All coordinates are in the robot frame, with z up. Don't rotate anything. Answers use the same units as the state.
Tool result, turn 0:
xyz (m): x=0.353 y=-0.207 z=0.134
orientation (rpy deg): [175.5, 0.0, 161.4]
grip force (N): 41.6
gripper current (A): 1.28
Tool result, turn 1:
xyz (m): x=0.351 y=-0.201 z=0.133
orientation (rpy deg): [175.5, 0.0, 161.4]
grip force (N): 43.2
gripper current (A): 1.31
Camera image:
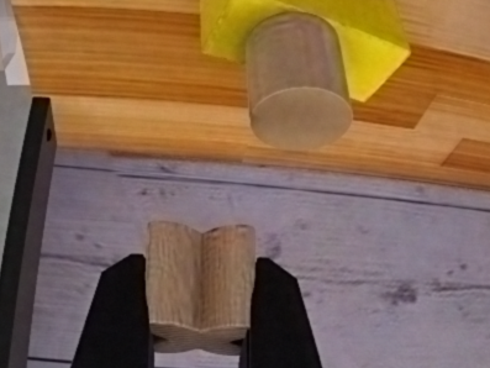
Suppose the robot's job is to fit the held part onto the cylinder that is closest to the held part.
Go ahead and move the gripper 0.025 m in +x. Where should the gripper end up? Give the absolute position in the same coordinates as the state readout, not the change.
x=0.376 y=-0.201 z=0.133

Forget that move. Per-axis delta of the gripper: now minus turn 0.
x=-0.002 y=0.006 z=-0.001

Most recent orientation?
[175.5, 0.0, 161.4]
